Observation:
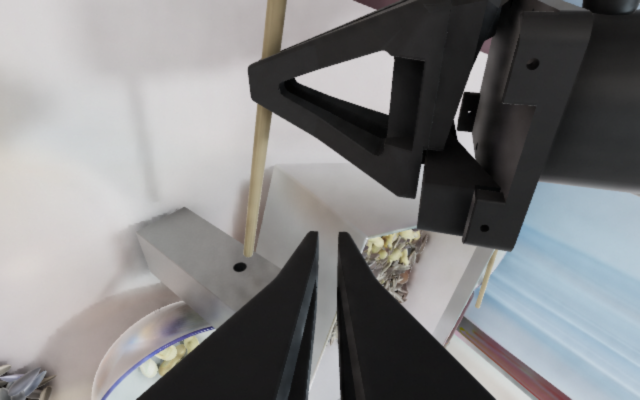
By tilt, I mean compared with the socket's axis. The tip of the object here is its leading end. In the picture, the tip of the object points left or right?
left
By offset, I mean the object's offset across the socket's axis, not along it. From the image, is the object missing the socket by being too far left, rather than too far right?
No
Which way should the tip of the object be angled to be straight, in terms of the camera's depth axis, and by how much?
Toward the camera, 4°
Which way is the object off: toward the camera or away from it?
Toward the camera, 3 mm.
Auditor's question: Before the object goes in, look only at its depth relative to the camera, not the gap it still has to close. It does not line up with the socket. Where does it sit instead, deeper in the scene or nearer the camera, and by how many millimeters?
Nearer the camera, 3 mm
